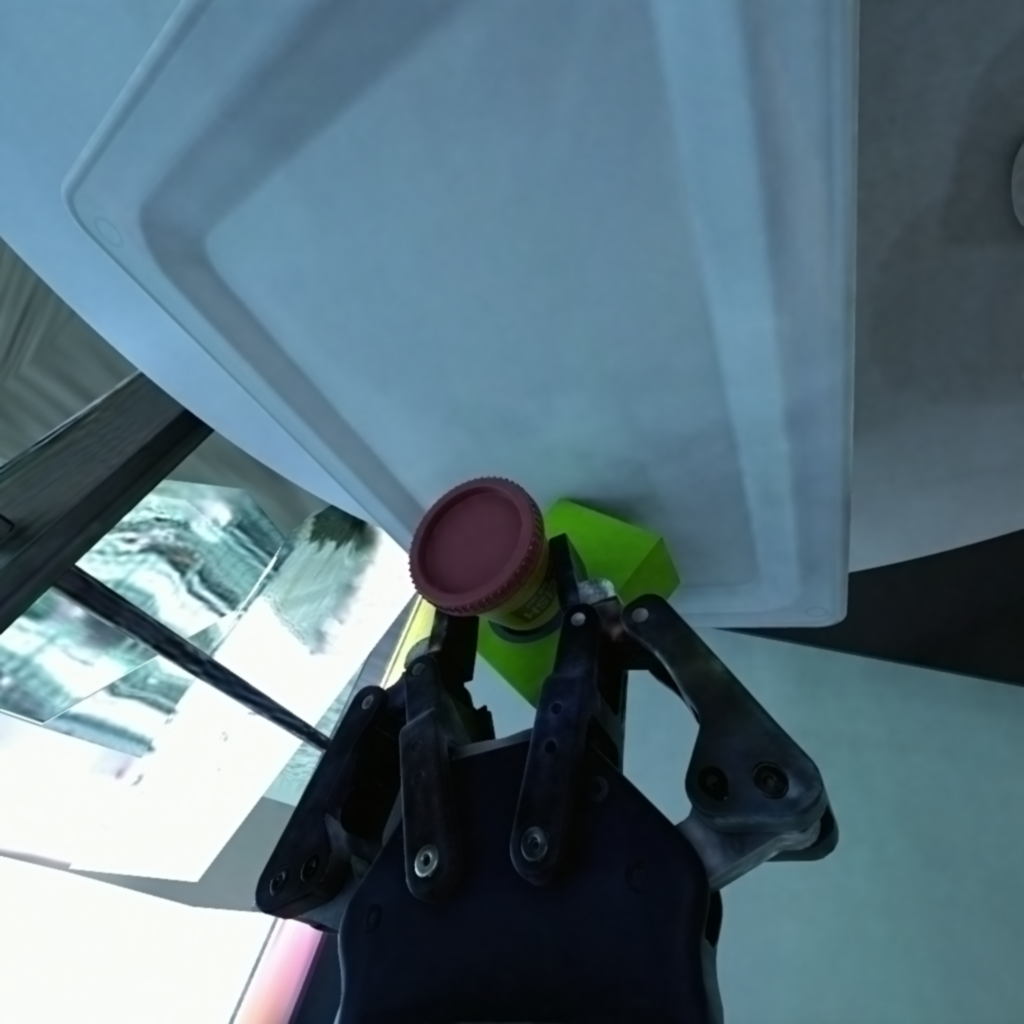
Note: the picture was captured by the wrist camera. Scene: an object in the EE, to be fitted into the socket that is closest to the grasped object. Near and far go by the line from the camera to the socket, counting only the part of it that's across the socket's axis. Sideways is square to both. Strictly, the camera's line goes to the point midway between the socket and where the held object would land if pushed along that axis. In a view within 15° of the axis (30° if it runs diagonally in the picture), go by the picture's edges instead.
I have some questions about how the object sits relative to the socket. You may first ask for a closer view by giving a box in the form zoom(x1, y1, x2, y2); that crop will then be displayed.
zoom(350, 410, 650, 710)
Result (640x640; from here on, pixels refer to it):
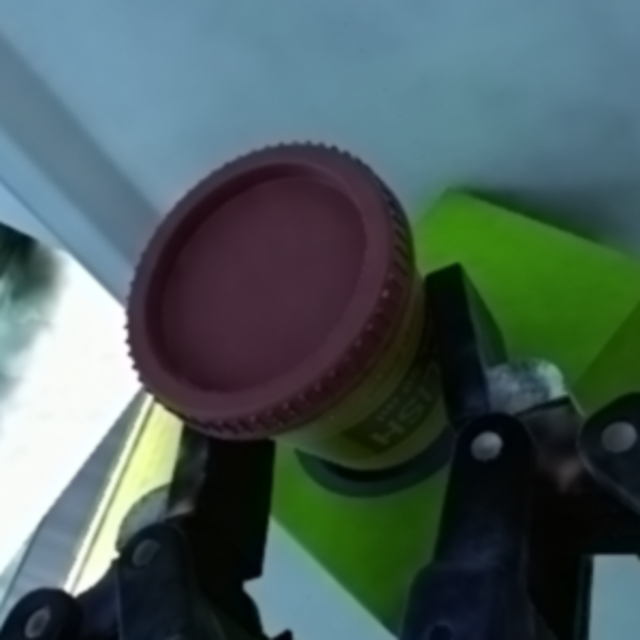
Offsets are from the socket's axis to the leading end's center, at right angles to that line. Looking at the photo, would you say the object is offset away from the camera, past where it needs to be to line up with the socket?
No
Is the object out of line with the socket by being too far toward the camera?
Yes
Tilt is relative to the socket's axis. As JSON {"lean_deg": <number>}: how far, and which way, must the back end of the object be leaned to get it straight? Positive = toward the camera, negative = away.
{"lean_deg": -11}
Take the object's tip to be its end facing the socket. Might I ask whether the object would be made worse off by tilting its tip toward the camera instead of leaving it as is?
No
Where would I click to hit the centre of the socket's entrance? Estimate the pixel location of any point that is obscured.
(387, 394)
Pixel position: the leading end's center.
(379, 382)
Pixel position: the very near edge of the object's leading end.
(431, 444)
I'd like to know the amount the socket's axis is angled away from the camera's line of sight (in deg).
43
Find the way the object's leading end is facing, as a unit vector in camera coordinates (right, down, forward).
[0.44, 0.49, 0.75]
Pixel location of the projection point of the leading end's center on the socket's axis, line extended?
(353, 352)
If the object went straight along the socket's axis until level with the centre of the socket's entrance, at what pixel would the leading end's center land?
(413, 424)
